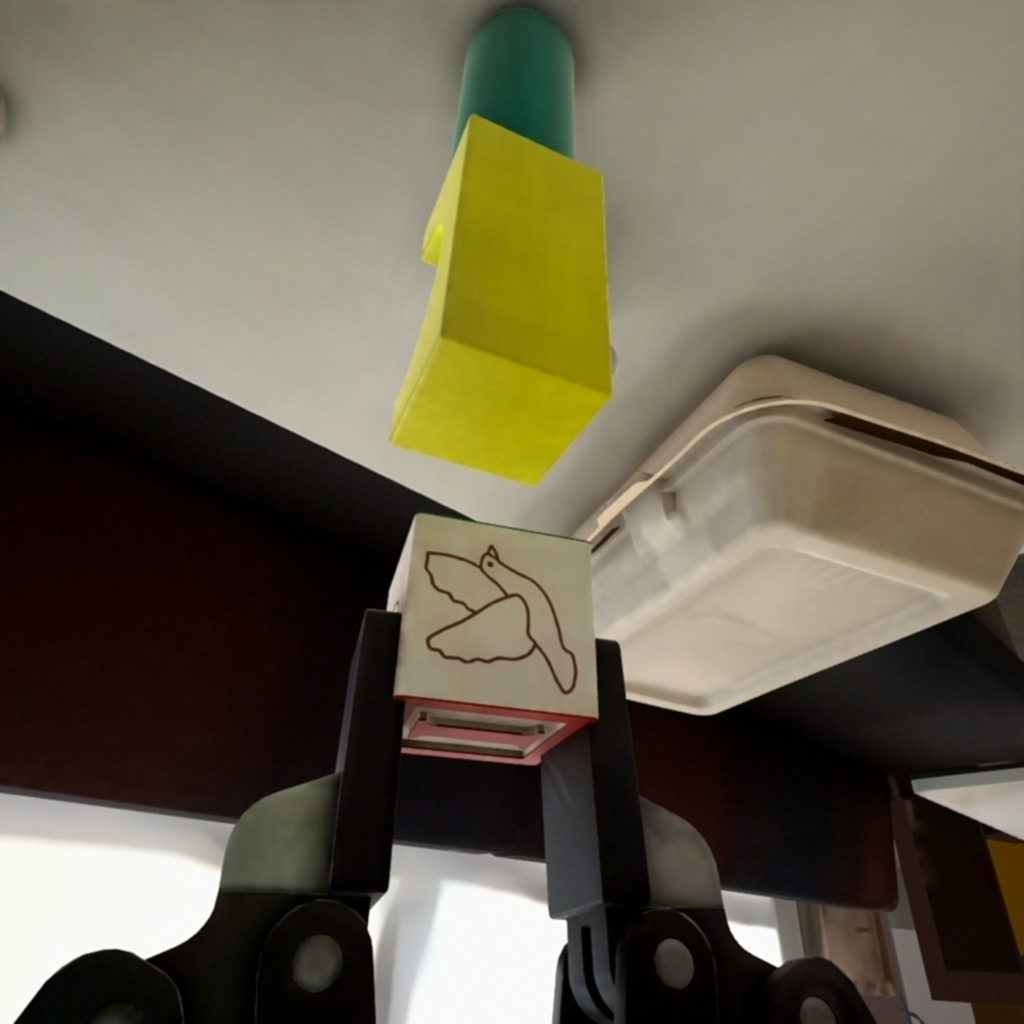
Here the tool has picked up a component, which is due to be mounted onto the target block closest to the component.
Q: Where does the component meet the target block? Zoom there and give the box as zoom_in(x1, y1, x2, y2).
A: zoom_in(190, 220, 800, 830)
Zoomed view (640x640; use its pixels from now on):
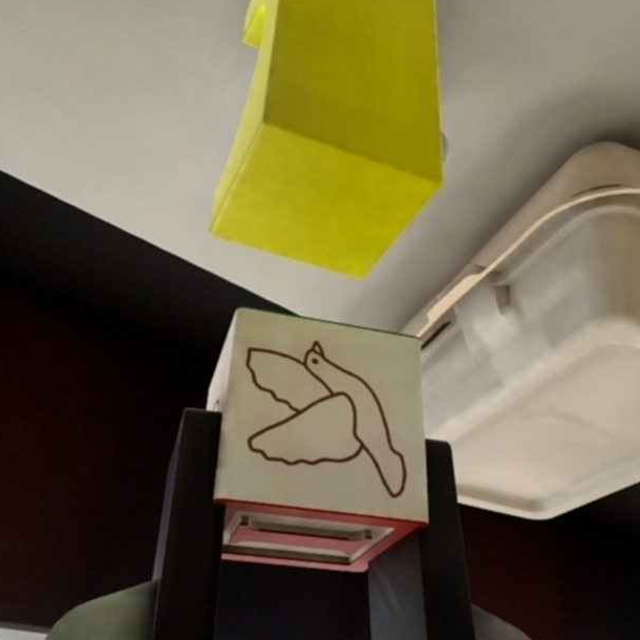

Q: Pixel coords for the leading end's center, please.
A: (308, 364)

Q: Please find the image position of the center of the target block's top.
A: (319, 212)

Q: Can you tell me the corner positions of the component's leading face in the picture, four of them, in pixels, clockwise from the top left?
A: (237, 304), (422, 337), (363, 411), (208, 388)

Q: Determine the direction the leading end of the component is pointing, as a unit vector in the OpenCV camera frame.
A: [0.02, -0.84, 0.54]

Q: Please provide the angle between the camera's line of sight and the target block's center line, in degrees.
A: 50.8°

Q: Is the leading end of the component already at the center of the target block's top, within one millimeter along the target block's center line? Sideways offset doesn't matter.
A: No

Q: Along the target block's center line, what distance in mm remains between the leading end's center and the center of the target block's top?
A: 17.3 mm

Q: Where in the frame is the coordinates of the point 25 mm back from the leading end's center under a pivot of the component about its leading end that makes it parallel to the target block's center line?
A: (298, 510)

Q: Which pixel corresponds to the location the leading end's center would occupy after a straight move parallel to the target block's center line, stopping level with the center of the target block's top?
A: (313, 280)

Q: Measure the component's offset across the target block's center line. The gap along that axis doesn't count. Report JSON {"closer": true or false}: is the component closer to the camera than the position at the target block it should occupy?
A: {"closer": false}

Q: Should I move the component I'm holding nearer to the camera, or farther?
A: I should move it nearer.

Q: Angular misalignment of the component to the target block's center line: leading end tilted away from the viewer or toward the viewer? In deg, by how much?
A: Away, 0.9°

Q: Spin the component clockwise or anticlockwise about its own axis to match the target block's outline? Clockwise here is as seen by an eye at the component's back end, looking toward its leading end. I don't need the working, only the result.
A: Clockwise

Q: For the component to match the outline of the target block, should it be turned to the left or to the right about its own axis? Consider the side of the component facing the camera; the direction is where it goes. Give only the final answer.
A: Right

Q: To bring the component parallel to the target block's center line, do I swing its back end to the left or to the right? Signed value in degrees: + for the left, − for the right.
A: +0.7

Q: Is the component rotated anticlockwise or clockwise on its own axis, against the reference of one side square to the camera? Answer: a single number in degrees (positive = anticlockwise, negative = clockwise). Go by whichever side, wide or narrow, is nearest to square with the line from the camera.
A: -13.3
